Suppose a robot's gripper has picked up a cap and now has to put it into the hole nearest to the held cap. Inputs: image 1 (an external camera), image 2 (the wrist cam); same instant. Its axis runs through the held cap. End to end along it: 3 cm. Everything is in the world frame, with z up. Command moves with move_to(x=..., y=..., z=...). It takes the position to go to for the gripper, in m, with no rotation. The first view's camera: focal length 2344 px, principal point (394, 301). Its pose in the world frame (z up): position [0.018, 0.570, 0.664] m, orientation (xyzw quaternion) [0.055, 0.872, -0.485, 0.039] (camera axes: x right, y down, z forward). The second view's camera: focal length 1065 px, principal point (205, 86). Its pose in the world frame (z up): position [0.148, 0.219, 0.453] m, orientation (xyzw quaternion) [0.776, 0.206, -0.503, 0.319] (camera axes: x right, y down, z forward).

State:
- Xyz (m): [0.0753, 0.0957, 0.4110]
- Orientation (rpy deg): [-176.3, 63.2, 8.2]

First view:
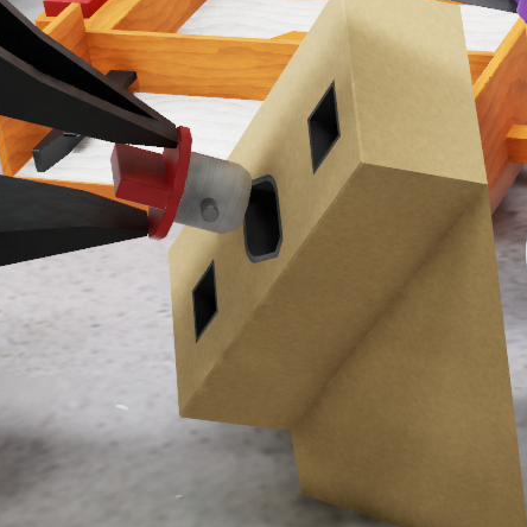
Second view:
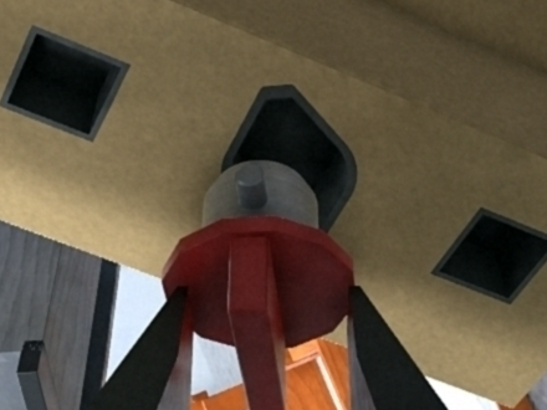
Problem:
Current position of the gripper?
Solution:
[0.0753, 0.0957, 0.4110]
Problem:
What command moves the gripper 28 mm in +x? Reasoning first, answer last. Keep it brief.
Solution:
Now at [0.0753, 0.0957, 0.4110]
Move by [0.0280, 0.0000, 0.0000]
x: 0.0753 + 0.0280 = 0.1033
y: 0.0957 + 0.0000 = 0.0957
z: 0.4110 + 0.0000 = 0.4110
Answer: move_to(x=0.1033, y=0.0957, z=0.4110)
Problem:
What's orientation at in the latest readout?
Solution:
[-176.3, 63.2, 8.2]
